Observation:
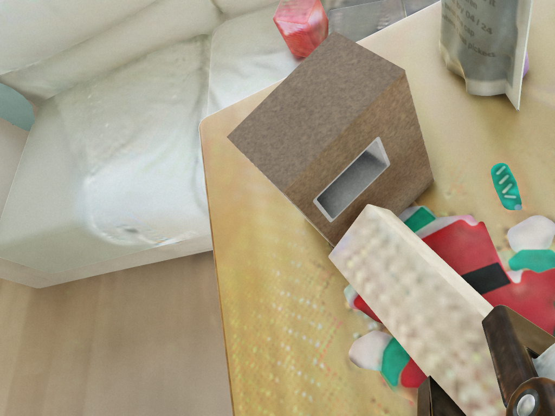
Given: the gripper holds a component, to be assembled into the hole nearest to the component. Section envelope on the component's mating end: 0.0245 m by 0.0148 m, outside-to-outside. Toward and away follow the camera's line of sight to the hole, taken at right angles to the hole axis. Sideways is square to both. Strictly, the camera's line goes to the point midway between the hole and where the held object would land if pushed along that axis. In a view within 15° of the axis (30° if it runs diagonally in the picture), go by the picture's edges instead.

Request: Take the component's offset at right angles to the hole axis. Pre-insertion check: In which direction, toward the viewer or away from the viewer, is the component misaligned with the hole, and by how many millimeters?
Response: Away from the viewer, 14.7 mm
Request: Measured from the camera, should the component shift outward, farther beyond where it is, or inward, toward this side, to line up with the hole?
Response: Inward
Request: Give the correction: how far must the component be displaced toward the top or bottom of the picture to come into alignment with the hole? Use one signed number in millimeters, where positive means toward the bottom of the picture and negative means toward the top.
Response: -12.0 mm
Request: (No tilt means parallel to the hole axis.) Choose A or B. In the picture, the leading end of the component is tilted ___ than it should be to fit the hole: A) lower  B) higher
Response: B
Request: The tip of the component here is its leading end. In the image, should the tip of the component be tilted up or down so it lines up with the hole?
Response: down
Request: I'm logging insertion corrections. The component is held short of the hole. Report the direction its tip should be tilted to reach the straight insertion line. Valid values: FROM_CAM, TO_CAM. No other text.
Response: TO_CAM
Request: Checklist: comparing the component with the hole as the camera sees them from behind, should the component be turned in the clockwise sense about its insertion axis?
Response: Yes
